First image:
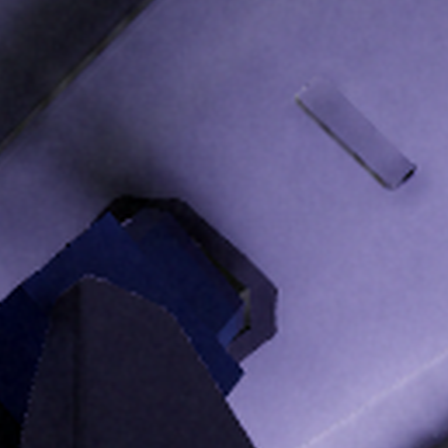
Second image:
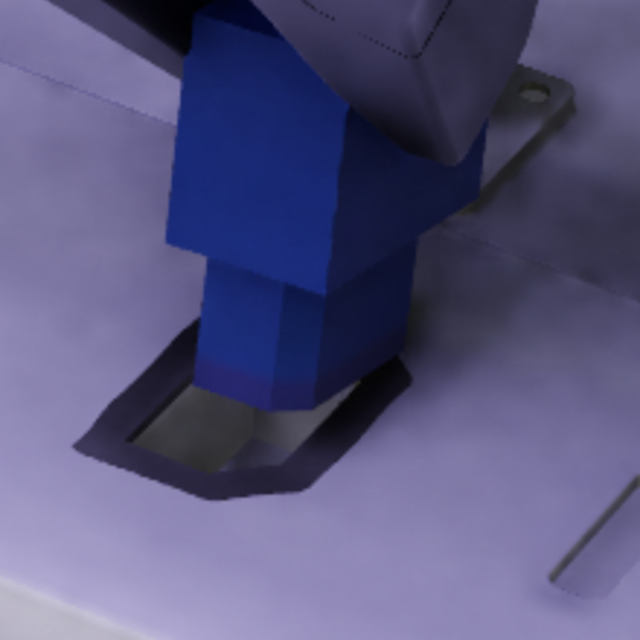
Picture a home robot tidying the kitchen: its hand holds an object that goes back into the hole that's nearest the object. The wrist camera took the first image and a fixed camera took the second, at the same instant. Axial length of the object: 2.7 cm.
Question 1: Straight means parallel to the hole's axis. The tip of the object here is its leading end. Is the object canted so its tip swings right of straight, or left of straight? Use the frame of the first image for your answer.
Right
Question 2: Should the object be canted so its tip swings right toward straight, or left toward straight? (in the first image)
Left
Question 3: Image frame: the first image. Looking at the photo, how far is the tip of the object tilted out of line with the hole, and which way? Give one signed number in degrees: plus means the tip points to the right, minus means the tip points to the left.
12°
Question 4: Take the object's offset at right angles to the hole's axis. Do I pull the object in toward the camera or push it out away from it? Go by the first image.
Push it out away from the camera, 3.0 mm.
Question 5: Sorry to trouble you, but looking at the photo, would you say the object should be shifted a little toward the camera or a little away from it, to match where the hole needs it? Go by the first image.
away
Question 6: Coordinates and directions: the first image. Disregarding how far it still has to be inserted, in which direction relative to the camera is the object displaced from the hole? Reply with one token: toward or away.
toward
